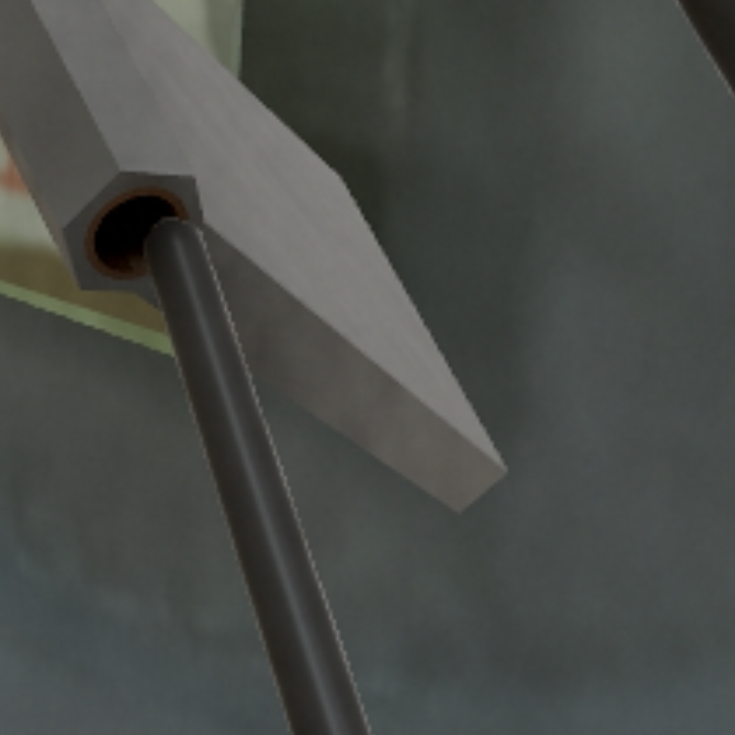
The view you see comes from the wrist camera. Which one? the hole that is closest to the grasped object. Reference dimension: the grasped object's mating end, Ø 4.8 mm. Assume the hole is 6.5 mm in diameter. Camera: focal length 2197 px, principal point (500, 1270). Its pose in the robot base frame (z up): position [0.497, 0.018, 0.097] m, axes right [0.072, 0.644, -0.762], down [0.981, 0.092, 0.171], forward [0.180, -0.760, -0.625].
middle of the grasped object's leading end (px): (169, 234)
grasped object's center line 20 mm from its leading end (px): (241, 457)
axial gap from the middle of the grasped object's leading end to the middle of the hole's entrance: 0.11 cm
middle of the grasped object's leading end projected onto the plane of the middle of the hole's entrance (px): (163, 223)
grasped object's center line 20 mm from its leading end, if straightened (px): (280, 443)
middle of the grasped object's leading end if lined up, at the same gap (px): (142, 244)
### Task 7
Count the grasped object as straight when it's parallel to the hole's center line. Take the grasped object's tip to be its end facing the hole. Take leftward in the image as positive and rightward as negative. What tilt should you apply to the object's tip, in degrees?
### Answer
8°
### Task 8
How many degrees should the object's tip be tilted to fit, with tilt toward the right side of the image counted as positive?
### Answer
-8°
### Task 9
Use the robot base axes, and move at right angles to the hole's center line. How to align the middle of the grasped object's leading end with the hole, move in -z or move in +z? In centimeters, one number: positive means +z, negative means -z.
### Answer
0.17
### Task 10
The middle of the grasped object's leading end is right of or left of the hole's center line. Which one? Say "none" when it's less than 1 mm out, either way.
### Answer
right
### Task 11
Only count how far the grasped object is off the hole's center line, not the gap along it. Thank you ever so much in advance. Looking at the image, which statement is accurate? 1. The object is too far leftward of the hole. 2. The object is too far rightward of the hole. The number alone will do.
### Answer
2
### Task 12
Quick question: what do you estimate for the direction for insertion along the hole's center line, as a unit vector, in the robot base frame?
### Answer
[-0.82, -0.57, 0.00]
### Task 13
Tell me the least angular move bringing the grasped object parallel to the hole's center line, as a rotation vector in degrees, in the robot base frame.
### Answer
[-4, 6, 5]
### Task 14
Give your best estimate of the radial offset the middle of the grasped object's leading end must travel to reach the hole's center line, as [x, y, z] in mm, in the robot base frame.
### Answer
[0.7, -1.0, 1.7]
